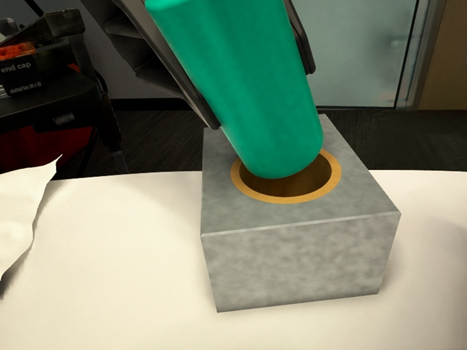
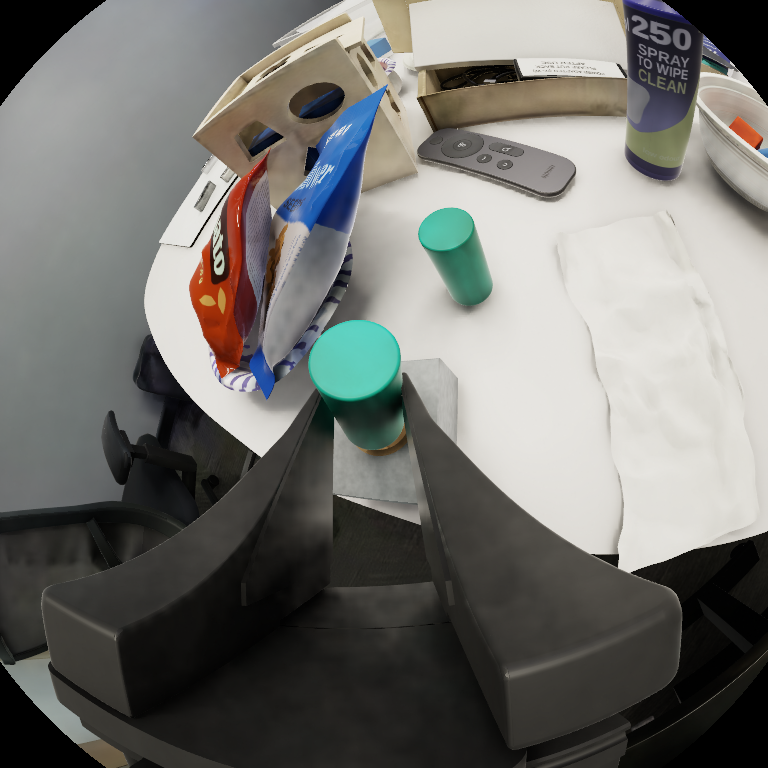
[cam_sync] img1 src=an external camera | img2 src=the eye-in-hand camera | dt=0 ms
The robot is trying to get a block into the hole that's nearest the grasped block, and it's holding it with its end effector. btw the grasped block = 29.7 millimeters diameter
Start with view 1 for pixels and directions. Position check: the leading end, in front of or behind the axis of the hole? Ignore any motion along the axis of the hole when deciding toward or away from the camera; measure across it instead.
Behind
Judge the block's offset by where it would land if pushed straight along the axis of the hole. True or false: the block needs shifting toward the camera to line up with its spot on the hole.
True
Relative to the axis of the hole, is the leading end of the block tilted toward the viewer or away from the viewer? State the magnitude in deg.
16.2° away
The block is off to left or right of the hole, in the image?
Left
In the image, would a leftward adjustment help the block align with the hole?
No
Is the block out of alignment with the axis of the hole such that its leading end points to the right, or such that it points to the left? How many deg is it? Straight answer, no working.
16.9° right
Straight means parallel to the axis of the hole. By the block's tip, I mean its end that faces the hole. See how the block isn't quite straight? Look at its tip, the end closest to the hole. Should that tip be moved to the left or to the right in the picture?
Left
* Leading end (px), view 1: (281, 146)
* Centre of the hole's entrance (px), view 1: (284, 168)
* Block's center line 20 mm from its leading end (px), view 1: (262, 103)
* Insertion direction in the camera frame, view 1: [0.09, 0.82, 0.57]
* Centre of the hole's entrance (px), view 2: (380, 416)
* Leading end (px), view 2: (373, 420)
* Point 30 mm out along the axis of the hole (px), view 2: (348, 406)
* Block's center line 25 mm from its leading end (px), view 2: (366, 400)
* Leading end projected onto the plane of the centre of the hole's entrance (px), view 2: (380, 422)
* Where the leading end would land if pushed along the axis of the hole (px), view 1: (282, 164)
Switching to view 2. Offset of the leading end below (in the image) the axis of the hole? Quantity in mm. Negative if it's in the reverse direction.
3
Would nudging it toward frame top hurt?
No
